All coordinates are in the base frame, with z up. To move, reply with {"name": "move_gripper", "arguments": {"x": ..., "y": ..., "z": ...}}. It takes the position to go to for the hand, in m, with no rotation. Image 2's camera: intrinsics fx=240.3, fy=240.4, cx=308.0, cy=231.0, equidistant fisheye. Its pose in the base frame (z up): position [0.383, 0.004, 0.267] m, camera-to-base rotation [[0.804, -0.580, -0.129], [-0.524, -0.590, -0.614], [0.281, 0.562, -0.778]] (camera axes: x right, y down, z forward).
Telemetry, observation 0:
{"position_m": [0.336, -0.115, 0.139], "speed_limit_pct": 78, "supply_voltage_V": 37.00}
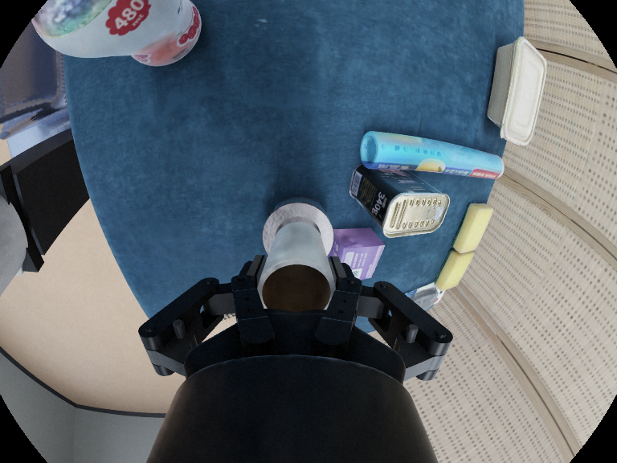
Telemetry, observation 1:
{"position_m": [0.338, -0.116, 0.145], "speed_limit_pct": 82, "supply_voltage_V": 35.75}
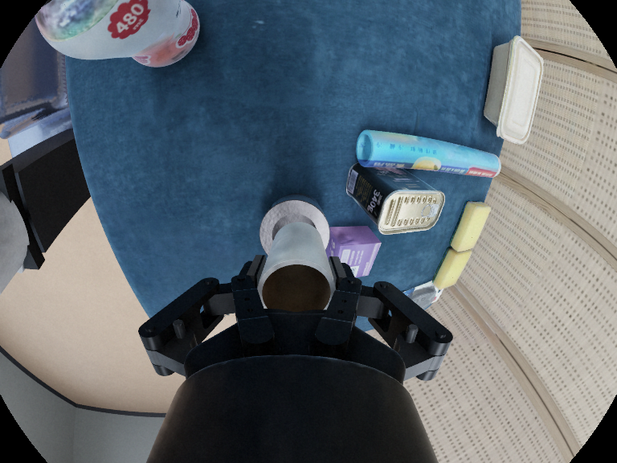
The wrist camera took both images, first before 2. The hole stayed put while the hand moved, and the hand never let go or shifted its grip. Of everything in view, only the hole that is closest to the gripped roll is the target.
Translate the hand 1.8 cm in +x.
{"name": "move_gripper", "arguments": {"x": 0.356, "y": -0.116, "z": 0.145}}
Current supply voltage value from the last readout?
35.75 V
